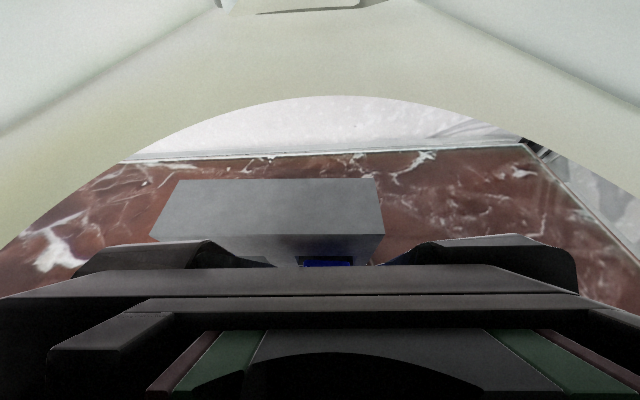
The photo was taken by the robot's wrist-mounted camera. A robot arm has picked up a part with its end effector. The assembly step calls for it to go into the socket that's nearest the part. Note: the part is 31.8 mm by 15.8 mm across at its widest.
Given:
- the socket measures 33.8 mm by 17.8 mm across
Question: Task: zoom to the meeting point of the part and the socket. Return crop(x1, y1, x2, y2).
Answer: crop(240, 190, 370, 320)
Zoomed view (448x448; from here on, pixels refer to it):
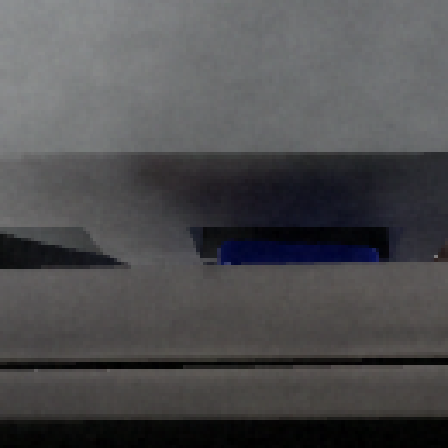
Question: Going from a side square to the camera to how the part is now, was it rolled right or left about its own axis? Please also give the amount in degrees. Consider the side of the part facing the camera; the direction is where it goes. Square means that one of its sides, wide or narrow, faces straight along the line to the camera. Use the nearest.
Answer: Right, 10°
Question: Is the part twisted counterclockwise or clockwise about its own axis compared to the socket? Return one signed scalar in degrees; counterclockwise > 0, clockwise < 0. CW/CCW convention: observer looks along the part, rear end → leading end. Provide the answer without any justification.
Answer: -9
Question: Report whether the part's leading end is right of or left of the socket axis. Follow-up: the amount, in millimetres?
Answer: Right, 0.3 mm
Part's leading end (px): (297, 251)
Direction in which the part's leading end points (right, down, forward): [0.00, -0.82, 0.57]
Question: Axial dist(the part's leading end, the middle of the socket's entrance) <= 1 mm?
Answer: Yes
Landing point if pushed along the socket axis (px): (297, 247)
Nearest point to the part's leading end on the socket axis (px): (295, 248)
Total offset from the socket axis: 1.6 mm
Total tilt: 0°
